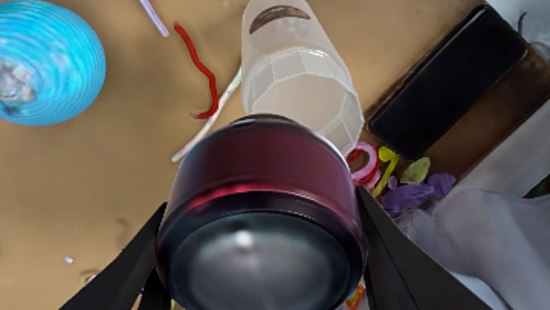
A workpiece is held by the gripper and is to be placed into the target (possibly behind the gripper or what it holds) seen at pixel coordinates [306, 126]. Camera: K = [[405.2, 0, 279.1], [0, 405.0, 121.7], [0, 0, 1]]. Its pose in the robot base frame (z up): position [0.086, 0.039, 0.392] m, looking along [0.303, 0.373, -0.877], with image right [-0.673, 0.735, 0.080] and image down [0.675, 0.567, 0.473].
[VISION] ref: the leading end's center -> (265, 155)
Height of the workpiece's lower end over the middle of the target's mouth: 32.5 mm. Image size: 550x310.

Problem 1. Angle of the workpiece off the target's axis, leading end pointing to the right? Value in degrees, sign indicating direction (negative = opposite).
5
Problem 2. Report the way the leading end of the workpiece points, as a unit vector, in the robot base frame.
[-0.09, 0.02, -1.00]
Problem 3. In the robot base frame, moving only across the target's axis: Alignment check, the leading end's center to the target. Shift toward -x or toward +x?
-x
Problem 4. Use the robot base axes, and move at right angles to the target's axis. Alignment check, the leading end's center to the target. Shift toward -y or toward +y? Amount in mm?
+y, 19.7 mm
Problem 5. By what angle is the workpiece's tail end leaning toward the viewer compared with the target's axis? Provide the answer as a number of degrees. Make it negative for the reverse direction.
-2
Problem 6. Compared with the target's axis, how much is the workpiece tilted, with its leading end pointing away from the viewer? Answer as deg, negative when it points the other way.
-2
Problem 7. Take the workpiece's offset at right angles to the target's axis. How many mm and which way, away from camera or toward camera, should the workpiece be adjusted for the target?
7.7 mm away from the camera.
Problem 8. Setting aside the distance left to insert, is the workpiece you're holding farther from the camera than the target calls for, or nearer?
Nearer
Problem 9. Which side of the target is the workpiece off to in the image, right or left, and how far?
Left, 22.1 mm
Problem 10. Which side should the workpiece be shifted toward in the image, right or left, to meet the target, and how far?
Right, 22.1 mm
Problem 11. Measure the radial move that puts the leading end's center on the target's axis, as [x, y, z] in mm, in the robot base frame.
[-12.8, 19.7, 0.0]
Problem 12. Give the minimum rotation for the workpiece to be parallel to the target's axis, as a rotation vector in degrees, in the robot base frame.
[-1, -5, 0]
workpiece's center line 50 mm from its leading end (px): (262, 240)
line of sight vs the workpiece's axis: 36°
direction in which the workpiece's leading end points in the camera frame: [-0.01, -0.52, 0.86]
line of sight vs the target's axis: 30°
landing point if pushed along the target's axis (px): (262, 121)
